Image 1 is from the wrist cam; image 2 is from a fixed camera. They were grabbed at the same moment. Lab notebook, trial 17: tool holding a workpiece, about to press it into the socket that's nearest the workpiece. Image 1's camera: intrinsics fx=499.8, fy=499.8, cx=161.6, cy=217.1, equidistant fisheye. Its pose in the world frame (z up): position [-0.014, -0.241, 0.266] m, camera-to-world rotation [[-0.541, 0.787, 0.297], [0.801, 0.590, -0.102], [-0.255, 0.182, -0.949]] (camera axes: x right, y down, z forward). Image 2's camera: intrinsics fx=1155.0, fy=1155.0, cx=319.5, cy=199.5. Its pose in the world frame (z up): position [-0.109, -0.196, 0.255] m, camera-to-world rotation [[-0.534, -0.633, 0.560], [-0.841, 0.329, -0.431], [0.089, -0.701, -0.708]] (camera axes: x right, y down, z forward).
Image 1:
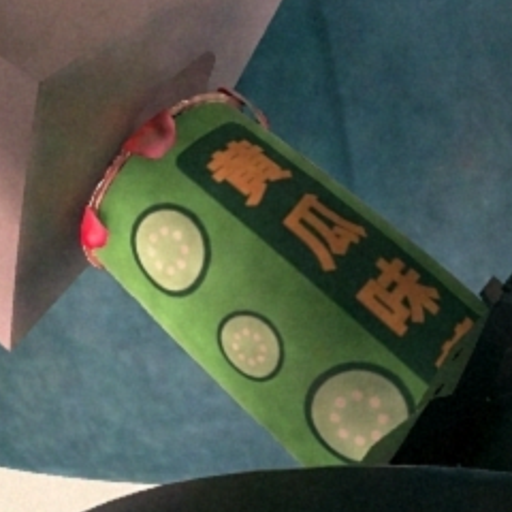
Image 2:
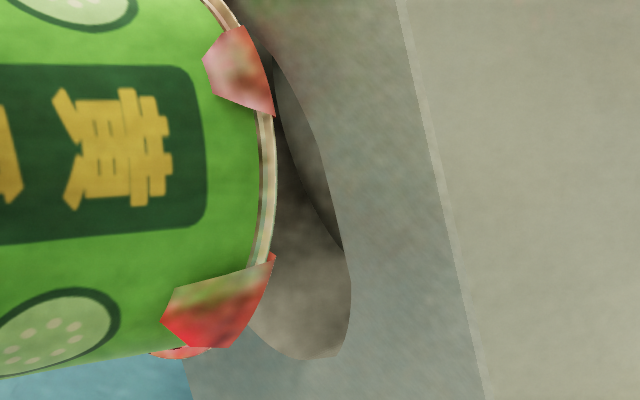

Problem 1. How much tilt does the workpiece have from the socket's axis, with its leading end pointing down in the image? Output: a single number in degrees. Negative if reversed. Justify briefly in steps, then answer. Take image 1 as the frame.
Leading end at [170, 183]
50 mm back along its center line: [290, 288]
If it were straight, that would be at [298, 277]
The difference has a component of 11.2 px down in the image
At about 3.38 px/mm, that's 11.2 / 3.38 = 3.3 mm
Its back end leans asin(3.3 / 50) = 4° that way, so its leading end points up in the image
Answer: -4

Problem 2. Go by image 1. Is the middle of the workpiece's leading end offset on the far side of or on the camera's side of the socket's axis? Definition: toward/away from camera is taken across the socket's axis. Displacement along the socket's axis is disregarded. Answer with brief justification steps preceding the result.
Image 1: leading end at [170, 183], socket at [151, 144]
Image 2: leading end at [160, 165], socket at [240, 182]
Let g be the gap along the axis, d the offset away from image 1's camera, and s the offset downward in image 1
s ≈ 6.7 mm
In image 1 it looks 11.9 mm out along the axis: 0.98 g + 0.2 d = 11.9
In image 2 it looks -7.6 mm across the axis (down is positive): 0.48 d - 0.88 s = -7.6
Solving: g = 12.9 mm, d = -3.5 mm
Answer: Camera's side

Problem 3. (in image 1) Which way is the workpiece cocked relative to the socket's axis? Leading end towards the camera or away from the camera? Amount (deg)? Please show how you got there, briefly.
If it were straight, the workpiece would be seen about 83° from end-on
It's seen about 62° from end-on
Its back end leans 83 - 62 = 21° towards the camera, so its leading end points away from the camera
Answer: 21° away

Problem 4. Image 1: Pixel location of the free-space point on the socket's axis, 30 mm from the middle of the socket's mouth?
[227, 198]

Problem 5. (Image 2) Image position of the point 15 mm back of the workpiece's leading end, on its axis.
[84, 169]

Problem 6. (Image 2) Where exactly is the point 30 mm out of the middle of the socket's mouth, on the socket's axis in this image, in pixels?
[85, 240]

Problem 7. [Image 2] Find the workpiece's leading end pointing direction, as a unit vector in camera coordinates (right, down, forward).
[0.75, -0.07, 0.66]

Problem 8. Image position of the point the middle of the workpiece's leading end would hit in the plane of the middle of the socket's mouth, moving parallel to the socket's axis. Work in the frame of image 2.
[225, 142]

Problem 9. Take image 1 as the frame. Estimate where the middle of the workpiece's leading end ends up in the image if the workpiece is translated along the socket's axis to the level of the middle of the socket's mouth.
[137, 159]

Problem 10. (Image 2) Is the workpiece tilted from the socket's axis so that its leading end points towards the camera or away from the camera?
Away

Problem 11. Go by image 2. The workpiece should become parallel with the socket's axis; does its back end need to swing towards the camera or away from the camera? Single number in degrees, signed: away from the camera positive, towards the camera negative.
16
